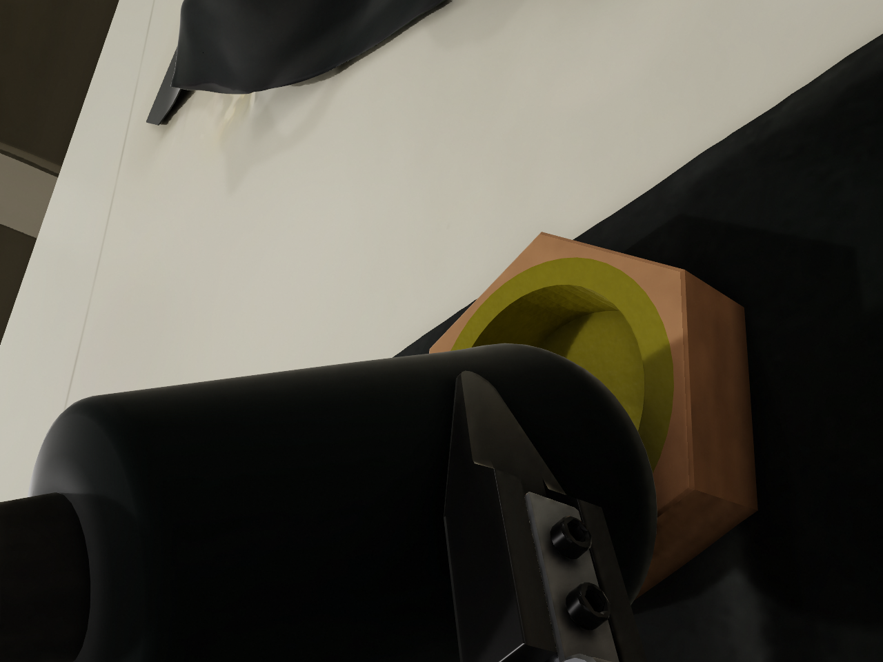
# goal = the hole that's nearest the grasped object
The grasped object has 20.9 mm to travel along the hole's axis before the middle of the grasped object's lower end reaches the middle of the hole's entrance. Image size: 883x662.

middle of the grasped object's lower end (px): x=535, y=493
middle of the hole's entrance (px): x=535, y=405
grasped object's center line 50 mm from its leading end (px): x=367, y=523
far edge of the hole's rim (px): x=455, y=383
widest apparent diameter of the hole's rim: 257 px
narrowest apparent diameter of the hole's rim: 188 px
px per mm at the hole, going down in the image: 3.6
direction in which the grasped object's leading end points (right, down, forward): [0.72, 0.03, 0.70]
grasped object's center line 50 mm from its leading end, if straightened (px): x=365, y=448
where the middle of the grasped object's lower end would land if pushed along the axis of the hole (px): x=591, y=508
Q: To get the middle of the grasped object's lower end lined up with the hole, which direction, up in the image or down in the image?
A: up
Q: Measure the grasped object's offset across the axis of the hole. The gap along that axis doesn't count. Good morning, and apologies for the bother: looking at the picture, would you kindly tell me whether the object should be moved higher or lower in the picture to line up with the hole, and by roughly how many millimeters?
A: Higher, by 21.2 mm
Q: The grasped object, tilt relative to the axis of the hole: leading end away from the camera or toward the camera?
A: away
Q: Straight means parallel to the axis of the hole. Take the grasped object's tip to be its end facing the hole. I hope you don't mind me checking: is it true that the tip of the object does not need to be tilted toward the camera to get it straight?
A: No
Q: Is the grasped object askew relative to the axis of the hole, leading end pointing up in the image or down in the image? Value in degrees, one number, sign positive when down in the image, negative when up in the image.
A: -15
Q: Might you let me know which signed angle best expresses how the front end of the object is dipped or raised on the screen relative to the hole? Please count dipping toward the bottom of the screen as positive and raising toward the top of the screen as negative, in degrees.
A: -15°
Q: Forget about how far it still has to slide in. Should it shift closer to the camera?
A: No
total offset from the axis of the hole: 35.5 mm
